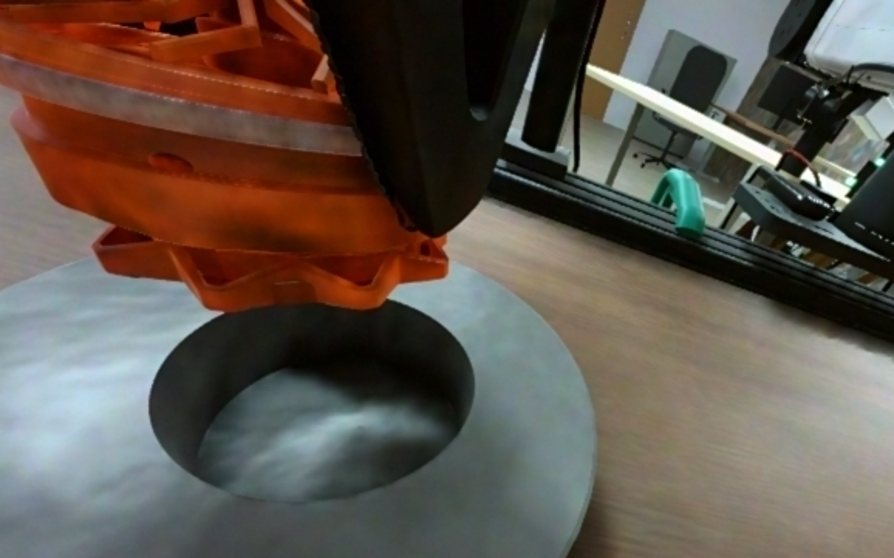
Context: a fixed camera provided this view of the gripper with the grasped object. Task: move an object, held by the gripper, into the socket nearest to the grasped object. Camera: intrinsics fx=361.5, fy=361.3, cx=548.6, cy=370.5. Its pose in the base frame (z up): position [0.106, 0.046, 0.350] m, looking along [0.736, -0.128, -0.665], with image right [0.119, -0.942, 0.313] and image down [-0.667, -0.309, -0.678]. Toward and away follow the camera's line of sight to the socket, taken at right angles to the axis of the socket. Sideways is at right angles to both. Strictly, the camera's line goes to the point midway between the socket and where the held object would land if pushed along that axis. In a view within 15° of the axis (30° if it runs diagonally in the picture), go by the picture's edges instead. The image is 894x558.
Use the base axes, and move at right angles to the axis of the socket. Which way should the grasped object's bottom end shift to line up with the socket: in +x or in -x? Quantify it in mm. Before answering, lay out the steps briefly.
Move right ≈ 2.5 mm, along [0.55, -0.84, 0.00]
Move away from the camera ≈ -13.0 mm, along [0.84, 0.55, 0.00]
x: 2.5 × 0.55 + -13.0 × 0.84 = -9.5 mm
Answer: -x, 9.5 mm

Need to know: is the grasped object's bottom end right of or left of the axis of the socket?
Left

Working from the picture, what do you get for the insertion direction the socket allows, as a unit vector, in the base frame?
[0.00, 0.00, -1.00]

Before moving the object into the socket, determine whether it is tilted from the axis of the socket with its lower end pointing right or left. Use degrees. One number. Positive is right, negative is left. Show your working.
Lower end at (308, 244)
30 mm back along its center line: (265, 14)
If it were straight, that would be at (277, 21)
The difference has a component of 13.5 px left
At about 10.44 px/mm, that's 13.5 / 10.44 = 1.3 mm
Its top leans asin(1.3 / 30) = 2° that way, so its lower end points right
Answer: 2

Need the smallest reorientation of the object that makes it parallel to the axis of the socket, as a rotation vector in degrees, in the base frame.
[7, -6, 0]

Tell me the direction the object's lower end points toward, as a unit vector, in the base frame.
[-0.10, -0.12, -0.99]

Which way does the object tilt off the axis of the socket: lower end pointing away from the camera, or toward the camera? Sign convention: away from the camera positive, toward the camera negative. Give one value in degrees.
-9

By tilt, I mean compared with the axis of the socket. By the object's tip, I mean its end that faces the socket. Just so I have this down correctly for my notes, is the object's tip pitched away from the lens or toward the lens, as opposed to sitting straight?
Toward

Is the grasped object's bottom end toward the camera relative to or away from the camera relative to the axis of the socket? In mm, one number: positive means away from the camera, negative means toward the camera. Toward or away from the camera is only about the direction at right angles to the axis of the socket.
13.0

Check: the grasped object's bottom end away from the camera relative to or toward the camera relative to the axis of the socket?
Away

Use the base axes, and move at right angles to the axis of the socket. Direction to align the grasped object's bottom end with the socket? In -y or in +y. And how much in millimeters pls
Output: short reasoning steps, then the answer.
Move right ≈ 2.5 mm, along [0.55, -0.84, 0.00]
Move away from the camera ≈ -13.0 mm, along [0.84, 0.55, 0.00]
y: 2.5 × -0.84 + -13.0 × 0.55 = -9.2 mm
Answer: -y, 9.2 mm
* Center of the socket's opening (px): (340, 371)
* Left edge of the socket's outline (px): (150, 389)
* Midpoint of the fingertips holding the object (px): (303, 171)
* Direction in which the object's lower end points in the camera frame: [-0.21, 0.78, 0.60]
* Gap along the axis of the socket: 19.7 mm
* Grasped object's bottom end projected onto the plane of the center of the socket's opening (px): (320, 328)
